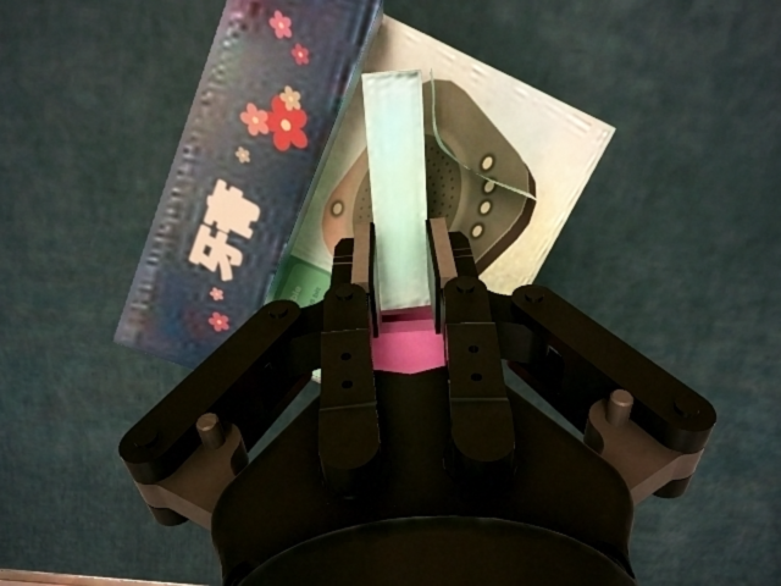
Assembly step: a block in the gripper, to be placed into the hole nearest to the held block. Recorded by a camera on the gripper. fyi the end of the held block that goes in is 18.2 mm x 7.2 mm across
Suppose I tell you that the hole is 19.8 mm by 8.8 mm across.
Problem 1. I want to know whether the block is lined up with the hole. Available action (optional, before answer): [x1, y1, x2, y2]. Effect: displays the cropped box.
[300, 90, 600, 390]
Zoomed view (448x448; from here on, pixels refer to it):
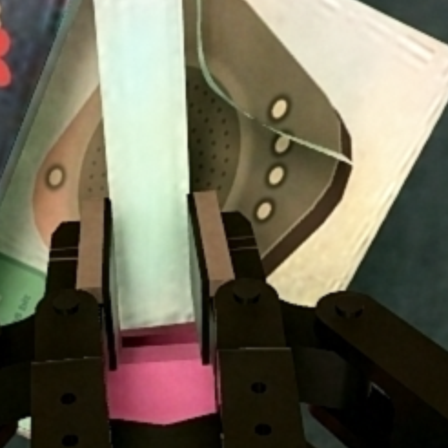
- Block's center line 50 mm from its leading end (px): [142, 114]
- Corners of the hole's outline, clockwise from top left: [121, 337], [197, 331], [200, 342], [121, 348]
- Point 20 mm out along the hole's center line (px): [155, 262]

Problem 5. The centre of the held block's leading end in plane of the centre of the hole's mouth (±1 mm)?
No
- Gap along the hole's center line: 7 mm
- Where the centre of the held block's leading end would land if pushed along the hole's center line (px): [158, 349]
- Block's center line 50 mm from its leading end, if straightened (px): [143, 112]

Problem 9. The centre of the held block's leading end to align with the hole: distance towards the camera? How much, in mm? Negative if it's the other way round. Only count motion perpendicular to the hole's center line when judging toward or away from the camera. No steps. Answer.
-7

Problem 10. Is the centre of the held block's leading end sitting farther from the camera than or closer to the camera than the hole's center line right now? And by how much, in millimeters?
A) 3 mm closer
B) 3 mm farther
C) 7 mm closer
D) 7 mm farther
C

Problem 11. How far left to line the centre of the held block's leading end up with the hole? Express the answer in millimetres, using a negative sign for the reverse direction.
-1

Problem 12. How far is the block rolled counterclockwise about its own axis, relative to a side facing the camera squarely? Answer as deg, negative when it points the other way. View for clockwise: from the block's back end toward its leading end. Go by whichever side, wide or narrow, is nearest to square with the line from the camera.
1.9

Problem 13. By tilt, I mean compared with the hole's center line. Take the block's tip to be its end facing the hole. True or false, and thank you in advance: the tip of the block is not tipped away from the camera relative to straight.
False

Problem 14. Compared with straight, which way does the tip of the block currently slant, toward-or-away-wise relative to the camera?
Away from the camera

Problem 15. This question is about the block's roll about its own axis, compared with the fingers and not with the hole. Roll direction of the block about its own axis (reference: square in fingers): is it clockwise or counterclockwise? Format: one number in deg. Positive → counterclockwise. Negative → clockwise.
1.6

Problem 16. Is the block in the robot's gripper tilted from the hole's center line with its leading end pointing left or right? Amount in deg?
Right, 0.3°
